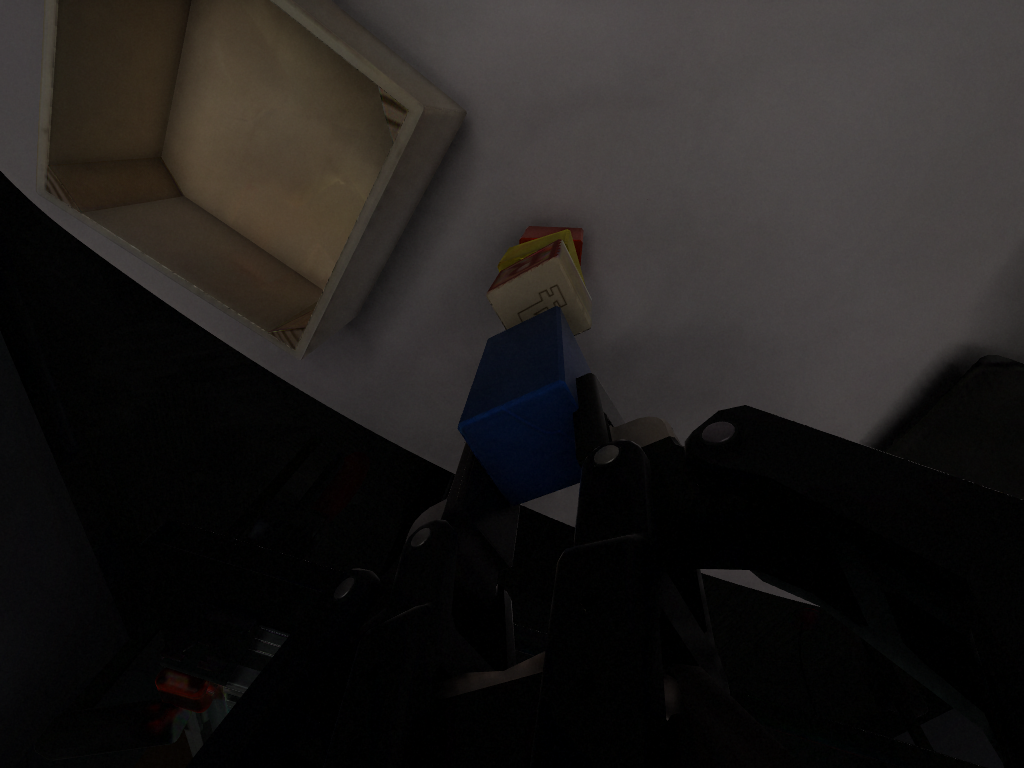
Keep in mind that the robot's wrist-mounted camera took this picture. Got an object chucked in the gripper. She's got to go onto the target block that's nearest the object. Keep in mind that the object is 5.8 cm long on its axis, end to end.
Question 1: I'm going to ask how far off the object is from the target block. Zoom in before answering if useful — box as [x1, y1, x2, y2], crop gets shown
[420, 190, 760, 530]
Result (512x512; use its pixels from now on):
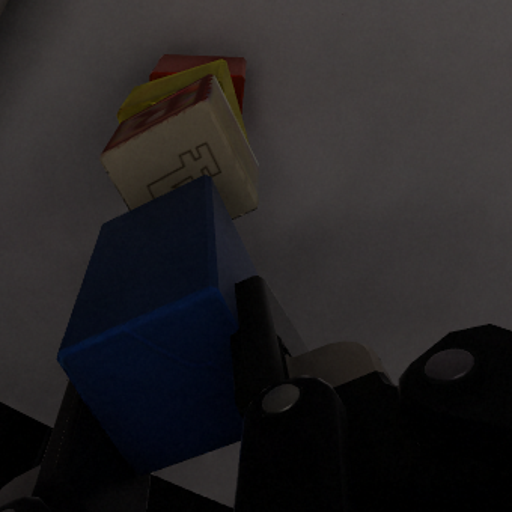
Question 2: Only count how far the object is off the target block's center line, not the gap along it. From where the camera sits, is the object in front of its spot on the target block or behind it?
behind
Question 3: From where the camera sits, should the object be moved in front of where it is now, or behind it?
in front
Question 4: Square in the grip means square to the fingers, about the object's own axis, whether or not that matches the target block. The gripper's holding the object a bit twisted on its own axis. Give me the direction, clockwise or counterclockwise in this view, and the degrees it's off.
Clockwise, 3°
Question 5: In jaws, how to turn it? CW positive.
-3°
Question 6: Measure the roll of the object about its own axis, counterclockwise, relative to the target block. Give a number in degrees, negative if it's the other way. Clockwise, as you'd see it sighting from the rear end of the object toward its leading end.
-1
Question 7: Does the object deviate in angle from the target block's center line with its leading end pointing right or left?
left
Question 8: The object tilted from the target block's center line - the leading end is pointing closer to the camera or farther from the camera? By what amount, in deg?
4 degrees farther
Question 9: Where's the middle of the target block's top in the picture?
(178, 183)
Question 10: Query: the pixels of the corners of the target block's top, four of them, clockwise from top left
(95, 156), (205, 98), (261, 209), (155, 256)
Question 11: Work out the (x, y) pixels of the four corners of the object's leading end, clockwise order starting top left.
(97, 225), (208, 171), (260, 274), (153, 320)
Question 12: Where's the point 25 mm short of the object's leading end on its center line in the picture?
(177, 298)
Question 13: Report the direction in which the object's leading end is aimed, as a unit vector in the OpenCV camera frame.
[0.08, -0.46, 0.89]
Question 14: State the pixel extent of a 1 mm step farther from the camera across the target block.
3.9
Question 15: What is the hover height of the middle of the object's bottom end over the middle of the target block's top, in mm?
7
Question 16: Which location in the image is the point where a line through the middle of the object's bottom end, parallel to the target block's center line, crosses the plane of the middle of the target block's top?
(182, 237)
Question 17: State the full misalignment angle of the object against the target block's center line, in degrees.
6
